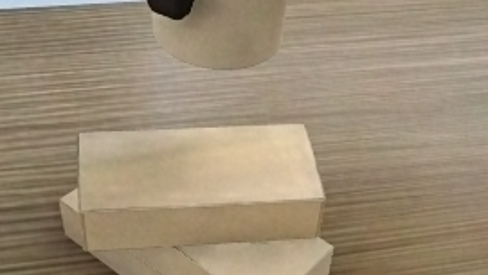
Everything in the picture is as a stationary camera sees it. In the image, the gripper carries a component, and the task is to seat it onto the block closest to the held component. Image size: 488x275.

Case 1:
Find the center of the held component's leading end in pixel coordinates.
[218, 32]

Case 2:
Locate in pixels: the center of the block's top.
[200, 164]

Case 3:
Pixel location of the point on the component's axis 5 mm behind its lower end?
[218, 12]

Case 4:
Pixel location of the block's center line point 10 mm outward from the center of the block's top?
[201, 133]

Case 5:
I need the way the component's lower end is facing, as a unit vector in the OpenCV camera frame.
[-0.10, 0.63, 0.77]

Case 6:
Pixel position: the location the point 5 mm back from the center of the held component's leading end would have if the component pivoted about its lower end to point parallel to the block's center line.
[219, 12]

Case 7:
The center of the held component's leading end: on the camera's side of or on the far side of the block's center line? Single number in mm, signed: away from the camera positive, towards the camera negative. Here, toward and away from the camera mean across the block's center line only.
4.1

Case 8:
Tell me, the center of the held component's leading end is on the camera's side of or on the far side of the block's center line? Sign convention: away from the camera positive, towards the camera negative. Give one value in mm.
4.1

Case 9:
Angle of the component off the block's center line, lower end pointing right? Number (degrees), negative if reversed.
0

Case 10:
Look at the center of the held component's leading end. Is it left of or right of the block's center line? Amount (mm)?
Right, 3.0 mm

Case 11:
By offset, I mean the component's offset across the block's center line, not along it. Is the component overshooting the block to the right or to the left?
right

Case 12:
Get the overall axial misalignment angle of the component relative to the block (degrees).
2°
